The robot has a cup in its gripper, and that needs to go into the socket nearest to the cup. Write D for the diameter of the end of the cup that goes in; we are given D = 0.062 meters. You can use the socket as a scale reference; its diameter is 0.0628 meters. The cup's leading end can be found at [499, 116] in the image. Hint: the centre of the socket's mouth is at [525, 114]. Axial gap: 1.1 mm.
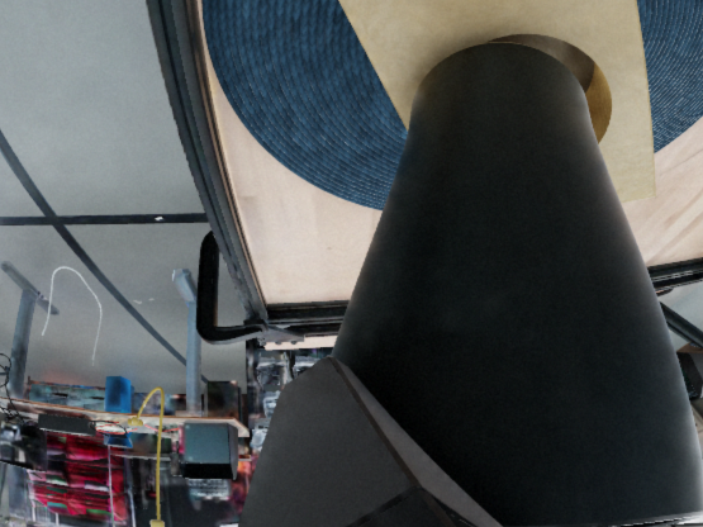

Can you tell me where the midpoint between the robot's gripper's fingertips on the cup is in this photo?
[344, 383]

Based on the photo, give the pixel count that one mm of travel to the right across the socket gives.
2.8

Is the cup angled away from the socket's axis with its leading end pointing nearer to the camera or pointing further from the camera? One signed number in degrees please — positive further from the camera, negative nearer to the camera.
0
